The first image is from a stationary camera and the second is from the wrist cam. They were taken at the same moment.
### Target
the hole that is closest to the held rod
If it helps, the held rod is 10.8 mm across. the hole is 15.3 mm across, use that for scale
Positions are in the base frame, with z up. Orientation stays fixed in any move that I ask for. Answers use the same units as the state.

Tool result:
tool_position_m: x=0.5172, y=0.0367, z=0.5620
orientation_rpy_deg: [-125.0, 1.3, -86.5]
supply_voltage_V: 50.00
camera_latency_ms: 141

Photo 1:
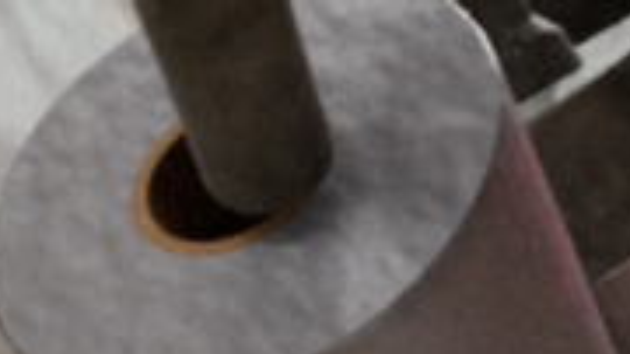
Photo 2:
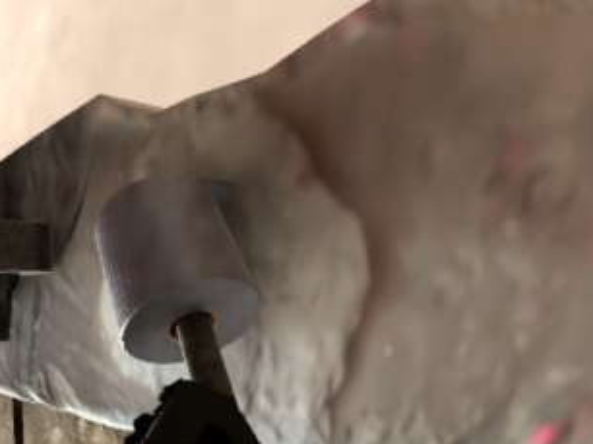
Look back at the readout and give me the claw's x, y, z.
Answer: x=0.5172, y=0.0367, z=0.5620
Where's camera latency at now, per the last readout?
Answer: 141 ms
